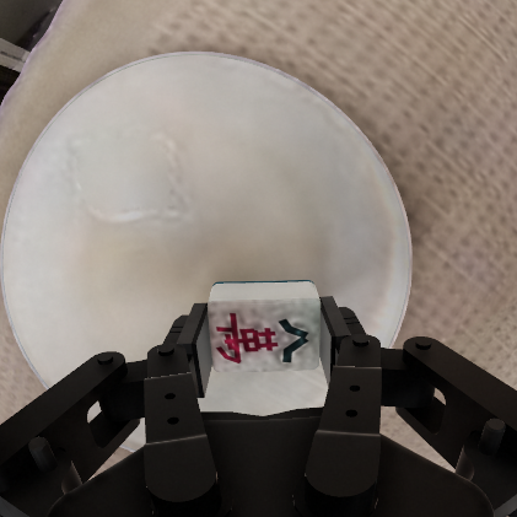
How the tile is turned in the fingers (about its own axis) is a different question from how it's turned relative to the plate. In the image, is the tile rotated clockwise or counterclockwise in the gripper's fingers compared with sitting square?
clockwise

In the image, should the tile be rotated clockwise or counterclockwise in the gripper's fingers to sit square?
counterclockwise

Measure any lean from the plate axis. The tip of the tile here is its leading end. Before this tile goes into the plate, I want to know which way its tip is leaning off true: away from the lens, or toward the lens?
Toward the lens

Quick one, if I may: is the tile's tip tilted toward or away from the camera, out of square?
Toward

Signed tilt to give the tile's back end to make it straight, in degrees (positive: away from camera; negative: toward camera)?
-6°

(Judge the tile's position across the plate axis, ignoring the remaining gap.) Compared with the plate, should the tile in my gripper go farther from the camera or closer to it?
It should go closer to the camera.

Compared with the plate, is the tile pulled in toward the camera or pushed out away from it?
Pushed out

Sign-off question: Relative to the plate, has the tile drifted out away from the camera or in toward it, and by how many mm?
Out away from the camera, 5 mm

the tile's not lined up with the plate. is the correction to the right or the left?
to the left

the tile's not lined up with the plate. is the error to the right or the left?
to the right

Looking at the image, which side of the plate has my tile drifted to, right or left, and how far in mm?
Right, 39 mm
